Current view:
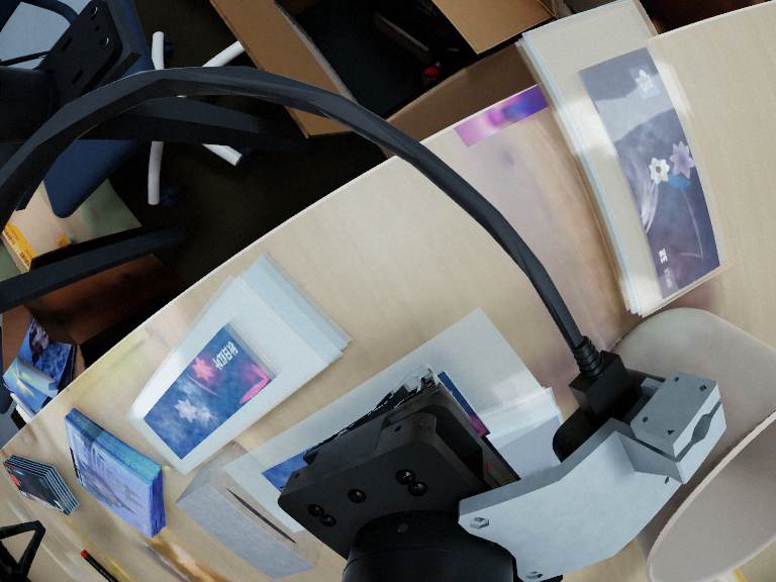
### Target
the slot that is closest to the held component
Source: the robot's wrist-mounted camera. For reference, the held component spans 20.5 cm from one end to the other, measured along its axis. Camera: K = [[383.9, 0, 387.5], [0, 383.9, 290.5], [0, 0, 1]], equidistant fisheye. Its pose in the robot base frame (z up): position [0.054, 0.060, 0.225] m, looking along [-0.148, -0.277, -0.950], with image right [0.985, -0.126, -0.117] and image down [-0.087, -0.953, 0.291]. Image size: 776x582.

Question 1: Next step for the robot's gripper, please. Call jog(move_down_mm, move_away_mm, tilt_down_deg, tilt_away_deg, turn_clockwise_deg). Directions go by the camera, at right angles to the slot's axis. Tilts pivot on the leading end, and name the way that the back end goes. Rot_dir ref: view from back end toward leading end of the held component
jog(11.2, 19.5, -3, -2, 0)
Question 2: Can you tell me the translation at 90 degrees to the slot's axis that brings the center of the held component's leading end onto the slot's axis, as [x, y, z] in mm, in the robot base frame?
[10.7, -15.9, -11.7]
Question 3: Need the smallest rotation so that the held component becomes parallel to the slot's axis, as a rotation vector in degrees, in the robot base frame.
[0, 0, 4]
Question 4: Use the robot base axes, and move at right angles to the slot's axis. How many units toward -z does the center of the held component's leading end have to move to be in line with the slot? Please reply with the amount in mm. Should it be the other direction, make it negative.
11.7
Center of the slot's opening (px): (261, 517)
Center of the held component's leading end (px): (258, 502)
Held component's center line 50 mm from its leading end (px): (305, 482)
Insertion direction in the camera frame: [-0.75, 0.61, 0.28]
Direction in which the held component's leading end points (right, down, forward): [-0.79, 0.56, 0.26]
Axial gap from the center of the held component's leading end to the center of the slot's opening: 29.2 mm
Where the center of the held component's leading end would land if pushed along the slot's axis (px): (237, 512)
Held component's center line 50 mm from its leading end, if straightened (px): (302, 479)
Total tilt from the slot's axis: 4.0 deg
